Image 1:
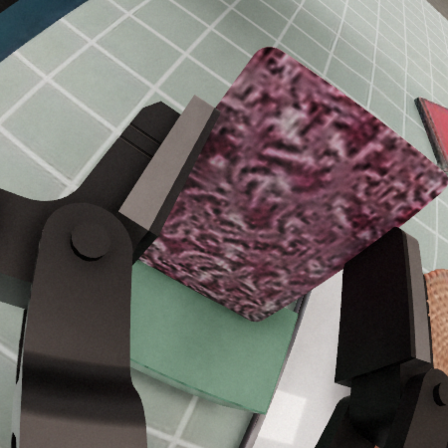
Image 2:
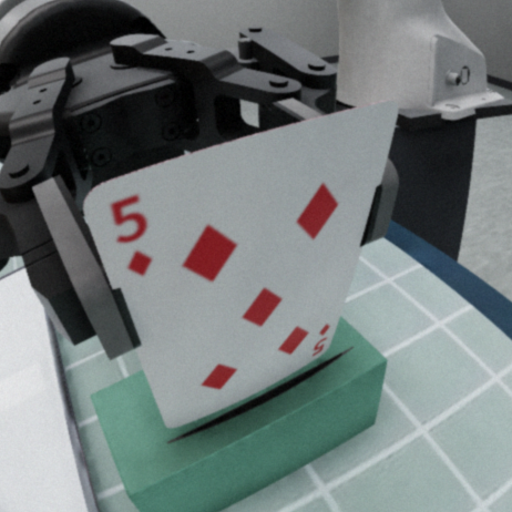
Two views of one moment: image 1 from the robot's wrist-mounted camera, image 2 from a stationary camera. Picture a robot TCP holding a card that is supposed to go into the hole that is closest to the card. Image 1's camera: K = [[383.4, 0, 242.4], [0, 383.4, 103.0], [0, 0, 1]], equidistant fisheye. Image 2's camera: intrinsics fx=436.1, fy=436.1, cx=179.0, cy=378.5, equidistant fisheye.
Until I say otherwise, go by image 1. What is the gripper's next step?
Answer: Tilt the card's back end 10.0 deg down in the image and 11.8 deg towards the camera, pivoting on its leading end. Shift the card 4.4 mm up in the image. Then guide it straight in.
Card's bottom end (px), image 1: (188, 288)
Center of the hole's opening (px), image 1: (180, 278)
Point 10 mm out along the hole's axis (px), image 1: (190, 272)
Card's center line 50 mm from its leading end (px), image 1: (276, 210)
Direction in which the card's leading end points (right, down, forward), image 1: [-0.54, 0.70, 0.47]
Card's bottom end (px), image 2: (253, 391)
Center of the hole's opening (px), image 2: (268, 395)
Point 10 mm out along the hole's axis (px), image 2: (266, 374)
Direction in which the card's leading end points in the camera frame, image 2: [0.11, 0.45, 0.89]
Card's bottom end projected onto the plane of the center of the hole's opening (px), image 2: (254, 395)
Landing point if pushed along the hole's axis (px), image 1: (186, 289)
